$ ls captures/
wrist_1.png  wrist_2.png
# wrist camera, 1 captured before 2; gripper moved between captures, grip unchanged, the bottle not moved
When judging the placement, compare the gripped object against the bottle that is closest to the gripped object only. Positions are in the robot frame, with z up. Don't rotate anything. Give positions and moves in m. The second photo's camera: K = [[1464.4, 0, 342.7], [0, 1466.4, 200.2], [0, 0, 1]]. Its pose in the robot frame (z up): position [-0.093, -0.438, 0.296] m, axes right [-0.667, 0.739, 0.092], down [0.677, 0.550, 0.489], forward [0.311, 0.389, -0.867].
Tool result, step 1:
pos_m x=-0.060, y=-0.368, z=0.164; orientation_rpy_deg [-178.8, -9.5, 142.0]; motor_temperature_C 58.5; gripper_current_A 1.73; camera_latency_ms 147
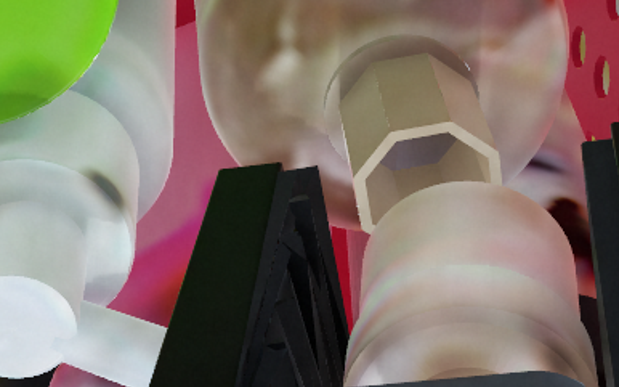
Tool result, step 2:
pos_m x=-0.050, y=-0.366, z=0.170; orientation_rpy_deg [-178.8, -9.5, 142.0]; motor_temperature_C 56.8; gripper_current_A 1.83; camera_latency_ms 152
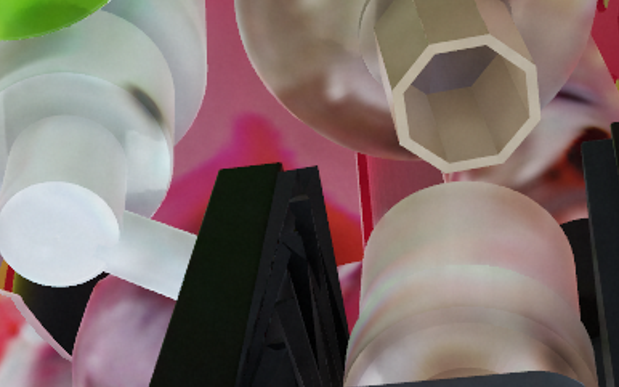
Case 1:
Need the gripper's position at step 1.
x=-0.060, y=-0.368, z=0.164
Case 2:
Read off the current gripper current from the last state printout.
1.83 A
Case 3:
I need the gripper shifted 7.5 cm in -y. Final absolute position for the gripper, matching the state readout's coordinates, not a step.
x=-0.050, y=-0.441, z=0.170
